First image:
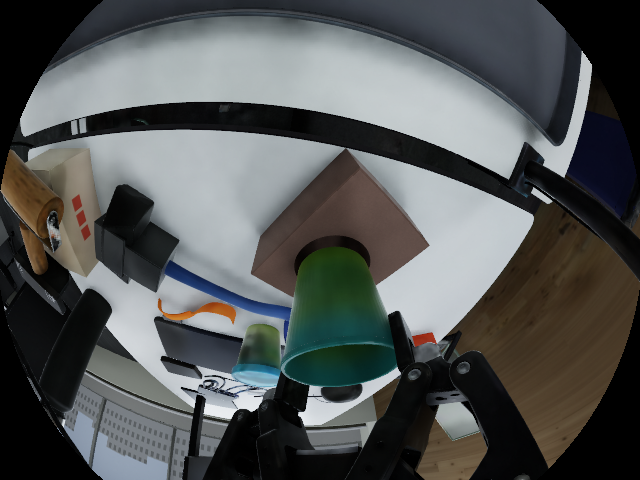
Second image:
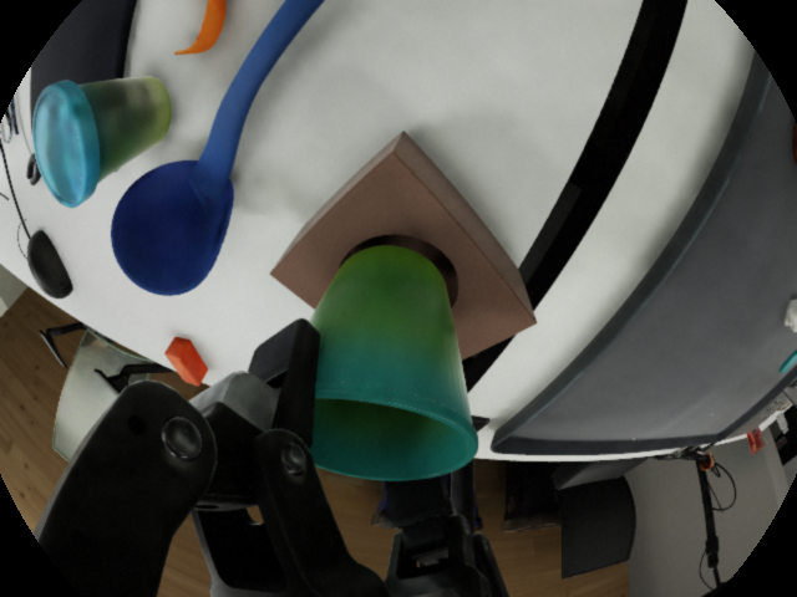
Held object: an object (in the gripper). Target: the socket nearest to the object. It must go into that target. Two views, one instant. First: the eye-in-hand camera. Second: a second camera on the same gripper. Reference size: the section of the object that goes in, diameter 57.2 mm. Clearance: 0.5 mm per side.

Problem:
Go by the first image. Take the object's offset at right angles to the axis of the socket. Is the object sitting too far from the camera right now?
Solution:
Yes
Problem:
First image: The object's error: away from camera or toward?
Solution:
Away from the camera.
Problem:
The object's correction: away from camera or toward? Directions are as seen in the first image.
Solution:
Toward the camera.
